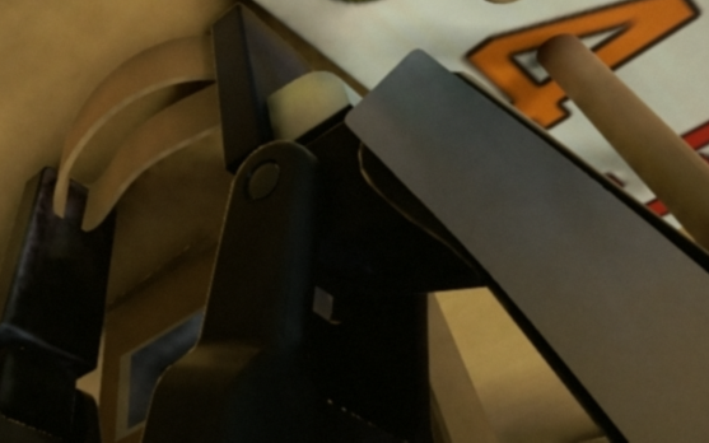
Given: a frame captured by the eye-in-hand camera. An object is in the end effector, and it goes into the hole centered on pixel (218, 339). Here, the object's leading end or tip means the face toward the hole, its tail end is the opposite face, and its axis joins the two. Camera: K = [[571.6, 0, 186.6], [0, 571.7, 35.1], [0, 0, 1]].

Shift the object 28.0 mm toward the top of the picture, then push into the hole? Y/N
No. That move goes the wrong way. Move the object 28.0 mm toward the bottom of the picture. Then guide it straight in.
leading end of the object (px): (169, 150)
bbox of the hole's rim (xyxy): [127, 243, 334, 429]
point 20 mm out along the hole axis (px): (150, 304)
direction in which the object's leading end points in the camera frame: [0.71, 0.57, 0.41]
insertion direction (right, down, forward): [0.71, 0.58, 0.40]
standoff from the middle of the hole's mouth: 34.4 mm
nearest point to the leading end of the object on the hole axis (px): (96, 275)
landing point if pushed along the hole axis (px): (276, 223)
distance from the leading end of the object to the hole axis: 28.0 mm
